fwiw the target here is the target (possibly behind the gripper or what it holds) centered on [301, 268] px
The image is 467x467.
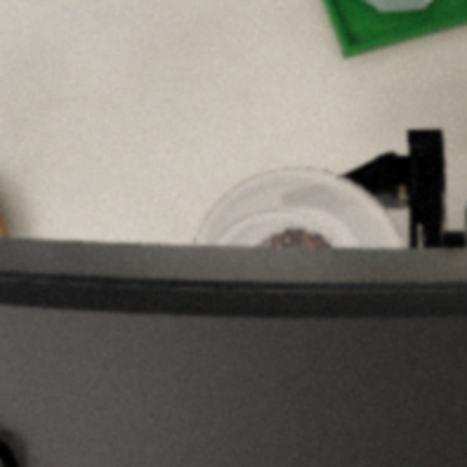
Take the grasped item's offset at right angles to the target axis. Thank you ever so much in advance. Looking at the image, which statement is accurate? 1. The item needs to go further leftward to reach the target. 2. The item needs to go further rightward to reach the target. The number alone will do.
2
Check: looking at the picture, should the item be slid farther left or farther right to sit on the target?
Farther right
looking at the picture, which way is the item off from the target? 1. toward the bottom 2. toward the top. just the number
1
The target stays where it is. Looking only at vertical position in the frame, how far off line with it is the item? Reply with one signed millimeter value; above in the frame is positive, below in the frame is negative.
-4.6 mm
